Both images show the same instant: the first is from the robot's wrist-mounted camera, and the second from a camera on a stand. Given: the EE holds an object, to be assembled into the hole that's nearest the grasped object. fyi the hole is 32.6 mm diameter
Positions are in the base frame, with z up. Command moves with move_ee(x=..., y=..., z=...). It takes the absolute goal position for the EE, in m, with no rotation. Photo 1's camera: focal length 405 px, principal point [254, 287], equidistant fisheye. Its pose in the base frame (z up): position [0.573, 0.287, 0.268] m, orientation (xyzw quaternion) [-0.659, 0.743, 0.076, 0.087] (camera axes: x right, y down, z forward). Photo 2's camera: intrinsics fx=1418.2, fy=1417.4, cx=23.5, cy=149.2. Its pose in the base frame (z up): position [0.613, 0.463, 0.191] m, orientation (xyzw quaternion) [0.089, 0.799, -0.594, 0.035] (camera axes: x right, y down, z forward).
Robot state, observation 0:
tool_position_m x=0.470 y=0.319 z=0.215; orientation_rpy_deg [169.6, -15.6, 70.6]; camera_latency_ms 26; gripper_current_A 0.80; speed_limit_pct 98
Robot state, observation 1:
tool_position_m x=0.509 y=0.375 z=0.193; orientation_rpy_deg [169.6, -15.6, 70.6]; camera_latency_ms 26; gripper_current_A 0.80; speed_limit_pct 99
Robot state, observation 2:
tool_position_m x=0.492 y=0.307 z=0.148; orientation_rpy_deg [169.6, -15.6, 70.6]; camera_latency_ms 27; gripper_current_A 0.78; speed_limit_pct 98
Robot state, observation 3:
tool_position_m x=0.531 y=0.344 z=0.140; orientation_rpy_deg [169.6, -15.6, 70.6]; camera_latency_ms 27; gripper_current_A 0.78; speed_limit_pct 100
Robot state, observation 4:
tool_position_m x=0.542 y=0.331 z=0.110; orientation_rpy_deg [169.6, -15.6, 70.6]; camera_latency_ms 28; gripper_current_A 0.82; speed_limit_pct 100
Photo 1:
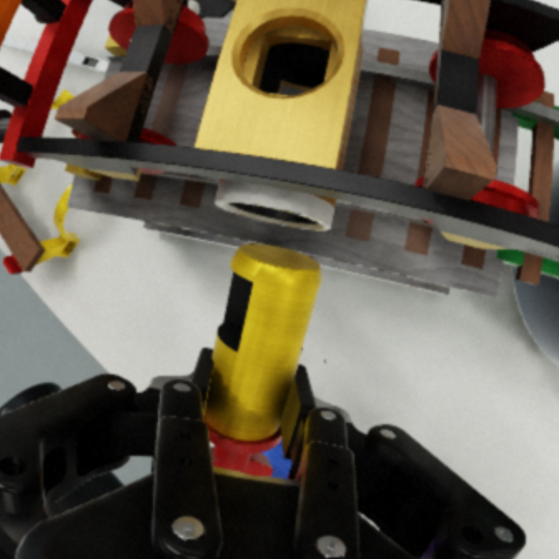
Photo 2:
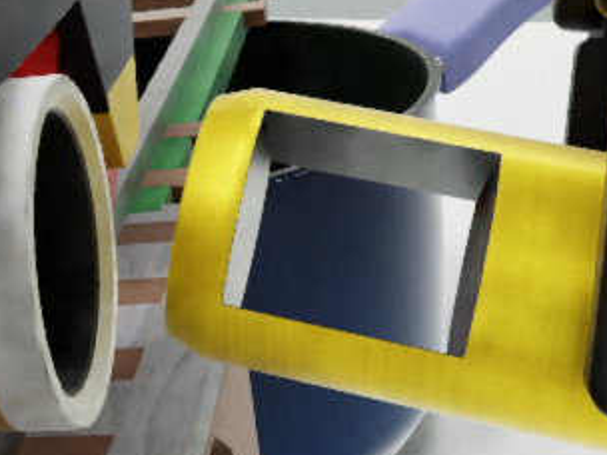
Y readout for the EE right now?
0.331 m

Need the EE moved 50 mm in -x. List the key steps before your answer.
Now at x=0.542 y=0.331 z=0.110
Move by x=-0.050 y=0.000 z=0.000
x: 0.542 - 0.050 = 0.492
y: 0.331 + 0.000 = 0.331
z: 0.110 + 0.000 = 0.110
=> move_ee(x=0.492, y=0.331, z=0.110)
